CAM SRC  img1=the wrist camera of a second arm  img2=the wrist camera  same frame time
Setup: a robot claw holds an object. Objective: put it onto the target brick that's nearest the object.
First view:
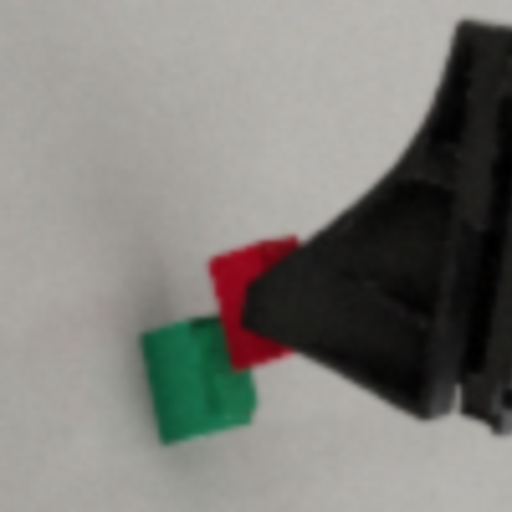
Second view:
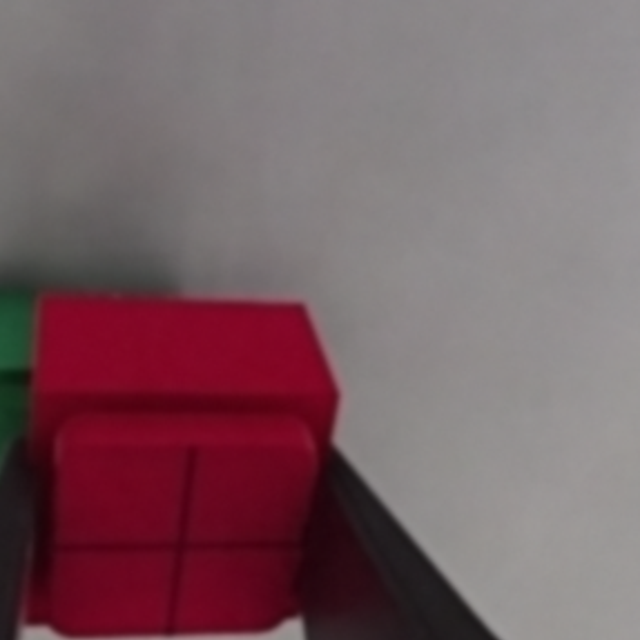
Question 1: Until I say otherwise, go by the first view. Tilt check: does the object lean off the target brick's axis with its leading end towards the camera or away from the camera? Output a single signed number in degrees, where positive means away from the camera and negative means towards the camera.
+0.5
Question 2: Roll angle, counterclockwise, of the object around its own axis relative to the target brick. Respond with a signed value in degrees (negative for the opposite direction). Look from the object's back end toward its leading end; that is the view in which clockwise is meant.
+1.0
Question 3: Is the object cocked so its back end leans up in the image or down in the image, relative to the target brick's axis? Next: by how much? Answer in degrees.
up, 1.2 deg
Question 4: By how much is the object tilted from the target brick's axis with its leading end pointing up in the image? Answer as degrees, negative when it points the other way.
-1.2
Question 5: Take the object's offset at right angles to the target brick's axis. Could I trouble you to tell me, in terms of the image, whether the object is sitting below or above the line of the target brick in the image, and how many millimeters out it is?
Above, 14.4 mm
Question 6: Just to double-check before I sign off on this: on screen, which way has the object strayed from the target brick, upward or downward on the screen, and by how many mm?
Upward, 14.4 mm
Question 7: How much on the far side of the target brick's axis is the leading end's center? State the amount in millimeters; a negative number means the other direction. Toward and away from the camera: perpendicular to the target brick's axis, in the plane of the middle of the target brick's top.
+11.3
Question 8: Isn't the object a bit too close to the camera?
No
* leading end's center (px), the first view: (241, 311)
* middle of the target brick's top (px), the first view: (234, 368)
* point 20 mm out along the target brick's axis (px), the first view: (287, 352)
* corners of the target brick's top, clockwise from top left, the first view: (206, 323), (242, 317), (261, 411), (225, 419)
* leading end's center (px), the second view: (163, 408)
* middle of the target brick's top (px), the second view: (67, 492)
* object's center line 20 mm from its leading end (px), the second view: (177, 519)
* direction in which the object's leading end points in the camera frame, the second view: [-0.15, -0.40, 0.90]
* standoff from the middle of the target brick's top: 1.5 mm
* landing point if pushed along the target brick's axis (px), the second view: (161, 400)
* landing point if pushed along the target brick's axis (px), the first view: (237, 313)
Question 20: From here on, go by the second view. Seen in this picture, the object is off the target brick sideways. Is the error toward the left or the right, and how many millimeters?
Toward the right, 12.7 mm
